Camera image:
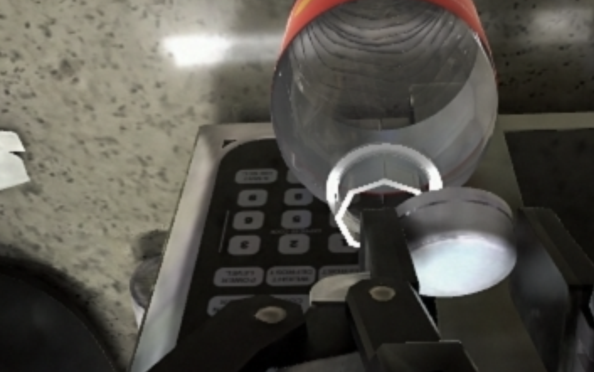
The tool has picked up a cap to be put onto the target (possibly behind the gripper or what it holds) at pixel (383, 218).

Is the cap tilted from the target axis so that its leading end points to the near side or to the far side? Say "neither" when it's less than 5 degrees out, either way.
Near side
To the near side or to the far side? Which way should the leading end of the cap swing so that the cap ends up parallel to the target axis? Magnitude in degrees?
Far side, 17 degrees
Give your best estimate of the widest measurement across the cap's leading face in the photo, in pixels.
128 px
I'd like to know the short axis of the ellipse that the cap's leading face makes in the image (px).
70 px
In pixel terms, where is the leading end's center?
(447, 223)
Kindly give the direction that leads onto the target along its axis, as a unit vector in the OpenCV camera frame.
[0.05, -0.63, 0.78]
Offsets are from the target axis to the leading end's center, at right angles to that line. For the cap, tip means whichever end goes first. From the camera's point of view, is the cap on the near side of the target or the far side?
The near side.
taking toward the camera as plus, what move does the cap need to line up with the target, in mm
-5 mm
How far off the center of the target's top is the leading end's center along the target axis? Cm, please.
1.0 cm
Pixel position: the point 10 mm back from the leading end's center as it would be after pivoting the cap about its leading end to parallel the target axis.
(451, 252)
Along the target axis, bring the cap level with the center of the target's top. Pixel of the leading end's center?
(443, 196)
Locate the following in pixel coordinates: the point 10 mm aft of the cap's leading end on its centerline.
(453, 261)
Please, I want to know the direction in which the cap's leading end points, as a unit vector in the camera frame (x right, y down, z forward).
[-0.02, -0.83, 0.56]
